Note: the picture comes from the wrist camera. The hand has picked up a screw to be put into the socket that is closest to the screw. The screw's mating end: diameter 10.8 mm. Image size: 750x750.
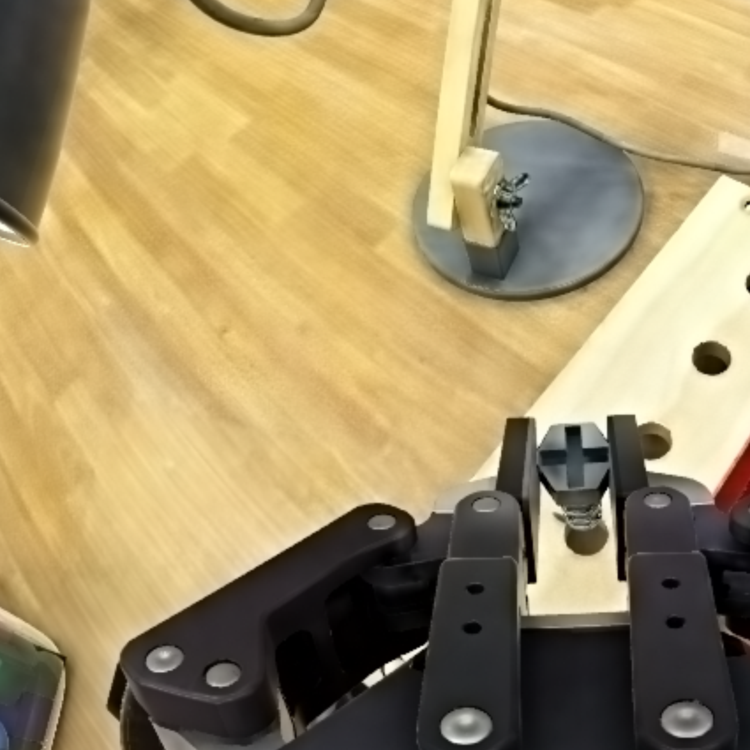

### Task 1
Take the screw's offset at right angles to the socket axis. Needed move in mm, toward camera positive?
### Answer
-3.5 mm
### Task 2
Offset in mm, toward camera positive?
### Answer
3.5 mm
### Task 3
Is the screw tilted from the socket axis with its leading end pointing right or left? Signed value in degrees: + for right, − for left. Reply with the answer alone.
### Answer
-1
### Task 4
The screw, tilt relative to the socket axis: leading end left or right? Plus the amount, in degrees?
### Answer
Left, 1°
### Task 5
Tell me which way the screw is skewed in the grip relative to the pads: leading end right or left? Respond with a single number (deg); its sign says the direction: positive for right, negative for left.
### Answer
1
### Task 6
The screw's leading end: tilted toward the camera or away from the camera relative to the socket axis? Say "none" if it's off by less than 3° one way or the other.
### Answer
none
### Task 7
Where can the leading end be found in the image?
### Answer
(583, 519)
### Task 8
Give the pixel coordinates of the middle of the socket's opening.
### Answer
(586, 534)
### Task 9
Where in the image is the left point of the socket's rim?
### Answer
(563, 537)
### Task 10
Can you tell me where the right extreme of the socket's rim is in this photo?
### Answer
(608, 530)
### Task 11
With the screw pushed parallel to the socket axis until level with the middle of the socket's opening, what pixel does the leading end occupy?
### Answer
(588, 544)
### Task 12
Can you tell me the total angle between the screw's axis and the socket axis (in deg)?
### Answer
2°
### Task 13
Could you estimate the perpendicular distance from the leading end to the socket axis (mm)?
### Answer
3.5 mm
